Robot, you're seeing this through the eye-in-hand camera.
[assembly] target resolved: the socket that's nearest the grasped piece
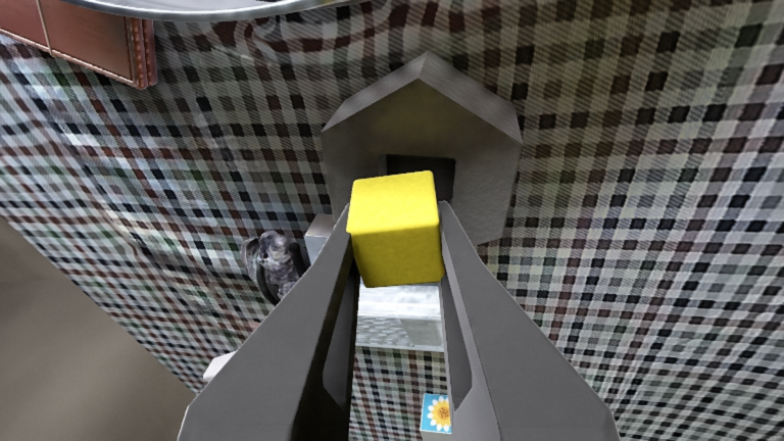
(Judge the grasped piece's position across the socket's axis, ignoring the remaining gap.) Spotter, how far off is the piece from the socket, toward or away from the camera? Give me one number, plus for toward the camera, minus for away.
+4.0 mm
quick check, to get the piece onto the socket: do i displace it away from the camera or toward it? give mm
away from the camera, 4.0 mm
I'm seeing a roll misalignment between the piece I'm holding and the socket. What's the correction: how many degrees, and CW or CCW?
7.8° CW
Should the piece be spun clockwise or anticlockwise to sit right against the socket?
clockwise
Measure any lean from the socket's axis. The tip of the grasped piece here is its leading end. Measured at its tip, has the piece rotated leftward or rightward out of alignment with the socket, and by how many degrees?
Leftward, 9.3°
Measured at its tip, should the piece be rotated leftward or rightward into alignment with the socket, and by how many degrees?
Rightward, 9.3°
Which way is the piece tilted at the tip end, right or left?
Left
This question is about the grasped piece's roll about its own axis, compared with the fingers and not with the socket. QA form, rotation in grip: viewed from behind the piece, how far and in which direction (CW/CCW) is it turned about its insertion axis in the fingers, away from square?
8.0° CCW
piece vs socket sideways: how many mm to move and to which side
5.1 mm, right
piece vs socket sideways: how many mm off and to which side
5.1 mm, left
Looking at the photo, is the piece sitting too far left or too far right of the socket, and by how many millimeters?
Too far left, 5.1 mm
